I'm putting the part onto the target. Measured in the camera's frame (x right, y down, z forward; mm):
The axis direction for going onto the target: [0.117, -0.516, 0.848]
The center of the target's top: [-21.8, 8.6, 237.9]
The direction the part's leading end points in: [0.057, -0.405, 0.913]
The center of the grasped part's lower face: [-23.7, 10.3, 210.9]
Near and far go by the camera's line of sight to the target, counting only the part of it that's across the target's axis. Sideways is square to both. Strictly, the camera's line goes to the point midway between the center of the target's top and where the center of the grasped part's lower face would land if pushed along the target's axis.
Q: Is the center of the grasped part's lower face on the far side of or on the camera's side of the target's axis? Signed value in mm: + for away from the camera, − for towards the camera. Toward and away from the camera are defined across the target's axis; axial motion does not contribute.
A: -12.2

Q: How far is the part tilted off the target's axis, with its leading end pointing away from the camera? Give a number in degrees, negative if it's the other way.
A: 8

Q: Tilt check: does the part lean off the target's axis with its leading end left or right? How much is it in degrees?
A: Left, 1 degree
